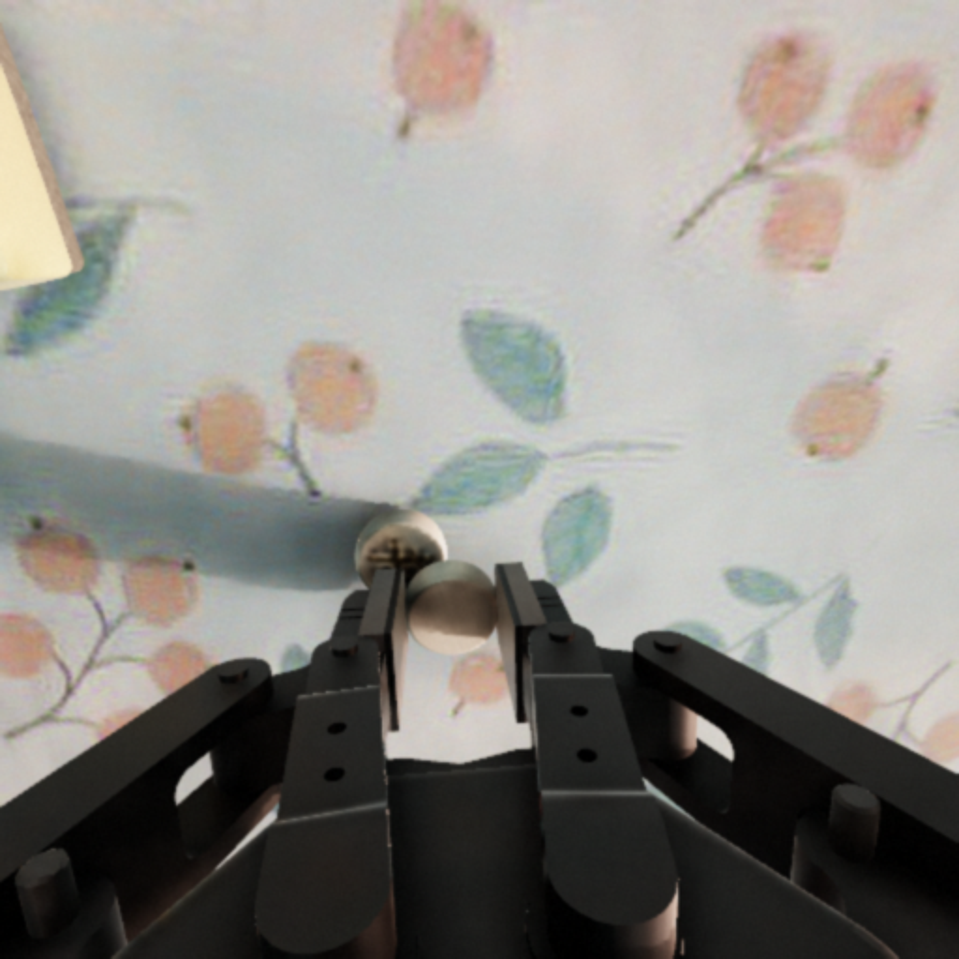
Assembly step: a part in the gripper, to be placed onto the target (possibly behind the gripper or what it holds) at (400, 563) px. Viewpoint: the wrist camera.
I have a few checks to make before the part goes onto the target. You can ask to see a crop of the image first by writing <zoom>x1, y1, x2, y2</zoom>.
<zoom>220, 440, 540, 760</zoom>
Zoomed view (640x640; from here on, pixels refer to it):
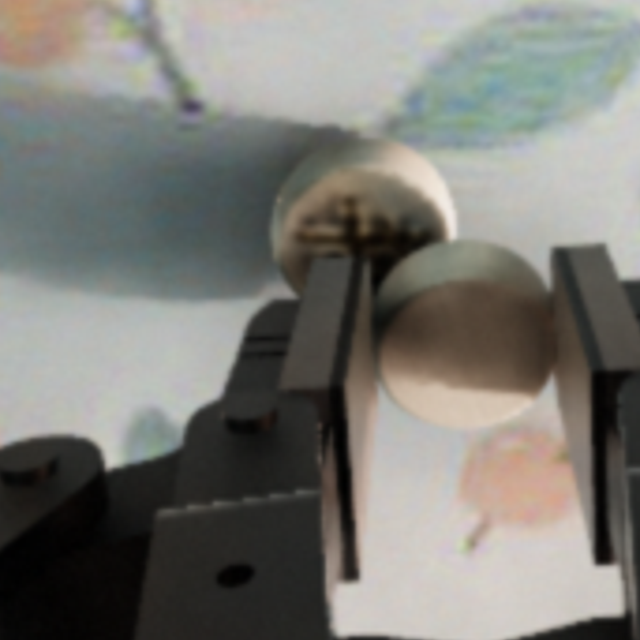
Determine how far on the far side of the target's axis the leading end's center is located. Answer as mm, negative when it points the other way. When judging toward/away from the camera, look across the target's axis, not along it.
8.3
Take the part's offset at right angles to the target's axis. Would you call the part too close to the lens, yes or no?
No
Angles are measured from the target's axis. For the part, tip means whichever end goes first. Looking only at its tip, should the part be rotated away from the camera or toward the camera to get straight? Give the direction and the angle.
Away from the camera, 4°
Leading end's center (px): (462,311)
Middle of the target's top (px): (362,247)
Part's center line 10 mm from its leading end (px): (465,357)
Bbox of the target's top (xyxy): [272, 165, 452, 324]
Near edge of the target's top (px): (363,164)
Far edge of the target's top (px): (361,325)
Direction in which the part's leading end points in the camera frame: [-0.07, -0.41, 0.91]
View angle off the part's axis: 35°
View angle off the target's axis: 28°
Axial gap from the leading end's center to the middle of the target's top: 2.1 mm
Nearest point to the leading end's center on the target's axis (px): (361,254)
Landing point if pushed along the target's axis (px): (462,303)
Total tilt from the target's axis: 4°
